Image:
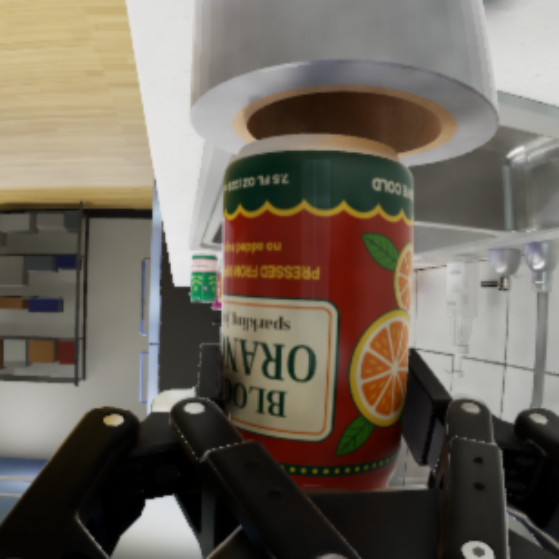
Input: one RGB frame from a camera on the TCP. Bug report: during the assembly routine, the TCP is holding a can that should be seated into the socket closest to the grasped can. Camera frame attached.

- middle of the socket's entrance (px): (344, 130)
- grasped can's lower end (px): (318, 152)
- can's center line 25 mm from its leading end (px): (318, 233)
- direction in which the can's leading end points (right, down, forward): [0.02, -0.99, -0.12]

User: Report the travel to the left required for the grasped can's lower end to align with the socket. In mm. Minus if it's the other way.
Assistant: -8.5

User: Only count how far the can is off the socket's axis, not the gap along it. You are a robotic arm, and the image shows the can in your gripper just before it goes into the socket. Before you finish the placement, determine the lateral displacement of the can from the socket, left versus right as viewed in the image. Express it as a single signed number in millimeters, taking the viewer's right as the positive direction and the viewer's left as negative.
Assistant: -8.5 mm
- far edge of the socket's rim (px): (343, 157)

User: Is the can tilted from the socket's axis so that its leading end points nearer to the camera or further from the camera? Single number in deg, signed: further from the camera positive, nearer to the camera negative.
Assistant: -4

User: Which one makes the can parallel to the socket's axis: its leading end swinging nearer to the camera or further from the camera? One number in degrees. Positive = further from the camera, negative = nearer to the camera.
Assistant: +4
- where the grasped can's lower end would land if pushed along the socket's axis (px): (317, 122)
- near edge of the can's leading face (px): (315, 131)

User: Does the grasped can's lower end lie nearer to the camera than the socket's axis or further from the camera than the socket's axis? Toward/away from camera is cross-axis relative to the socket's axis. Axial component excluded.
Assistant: nearer
